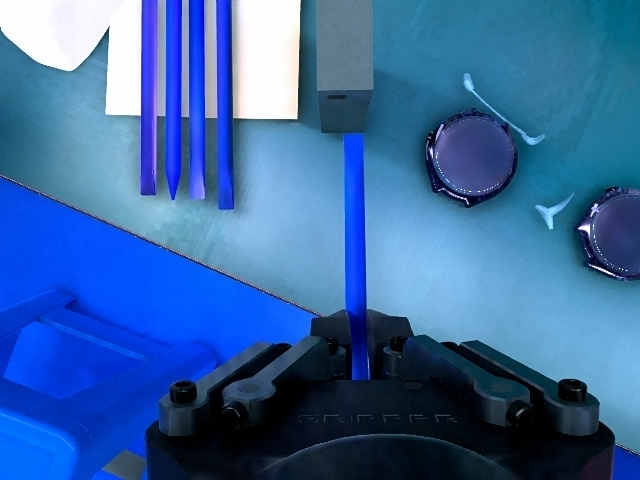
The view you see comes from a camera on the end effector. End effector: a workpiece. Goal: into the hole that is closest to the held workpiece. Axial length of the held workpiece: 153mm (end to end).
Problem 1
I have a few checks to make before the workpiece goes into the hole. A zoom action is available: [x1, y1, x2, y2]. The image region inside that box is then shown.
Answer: [300, 80, 430, 210]
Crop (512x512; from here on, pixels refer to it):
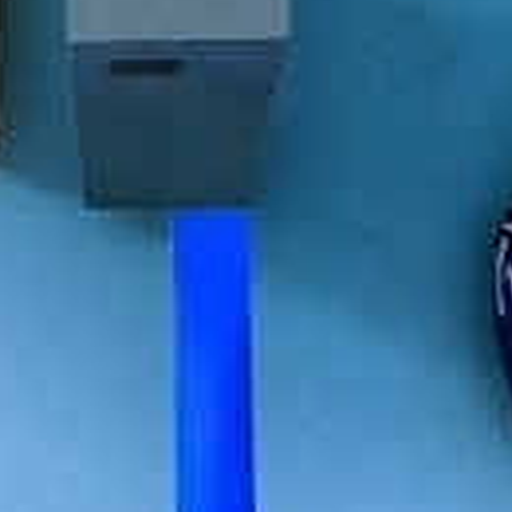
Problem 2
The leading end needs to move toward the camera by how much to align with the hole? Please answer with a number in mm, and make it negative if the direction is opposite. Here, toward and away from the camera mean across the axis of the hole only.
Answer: 1
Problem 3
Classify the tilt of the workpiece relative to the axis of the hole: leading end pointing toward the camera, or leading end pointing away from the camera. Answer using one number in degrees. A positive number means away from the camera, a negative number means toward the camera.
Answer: 13
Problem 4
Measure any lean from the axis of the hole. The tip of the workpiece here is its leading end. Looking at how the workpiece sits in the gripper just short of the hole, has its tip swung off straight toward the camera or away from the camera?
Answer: Its tip has swung 13° away from the camera.
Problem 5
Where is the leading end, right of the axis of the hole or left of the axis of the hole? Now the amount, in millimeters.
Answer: Right, 7 mm
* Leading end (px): (211, 214)
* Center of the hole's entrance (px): (143, 68)
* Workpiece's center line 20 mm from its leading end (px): (213, 388)
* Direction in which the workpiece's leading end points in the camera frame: [0.00, -0.96, 0.27]
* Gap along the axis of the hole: 16 mm
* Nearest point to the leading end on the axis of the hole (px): (144, 214)
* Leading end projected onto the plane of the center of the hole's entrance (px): (209, 68)
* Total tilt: 13 deg
